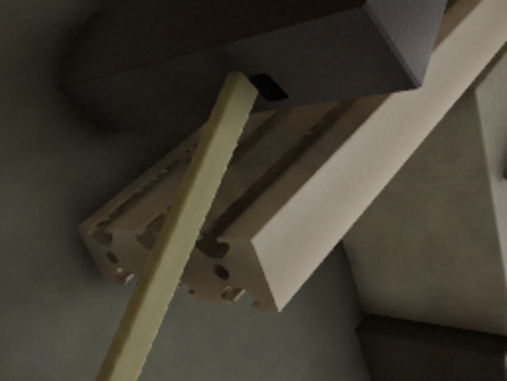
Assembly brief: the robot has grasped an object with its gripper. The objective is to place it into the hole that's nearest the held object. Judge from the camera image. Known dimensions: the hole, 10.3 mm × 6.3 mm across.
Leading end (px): [244, 81]
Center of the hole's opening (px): [267, 87]
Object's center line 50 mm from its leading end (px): [158, 281]
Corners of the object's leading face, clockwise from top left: [227, 71], [240, 68], [261, 90], [247, 92]
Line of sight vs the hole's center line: 59 degrees
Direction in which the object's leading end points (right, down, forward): [0.40, -0.90, 0.16]
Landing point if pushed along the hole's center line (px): [248, 70]
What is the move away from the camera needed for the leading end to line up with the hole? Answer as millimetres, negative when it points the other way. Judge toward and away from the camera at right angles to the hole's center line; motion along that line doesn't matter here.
4.4
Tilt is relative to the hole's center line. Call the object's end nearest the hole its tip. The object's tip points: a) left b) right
b
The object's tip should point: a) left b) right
a
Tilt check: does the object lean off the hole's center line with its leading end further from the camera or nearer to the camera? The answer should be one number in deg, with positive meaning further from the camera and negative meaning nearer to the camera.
-1
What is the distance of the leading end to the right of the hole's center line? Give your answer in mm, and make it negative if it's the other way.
-5.6
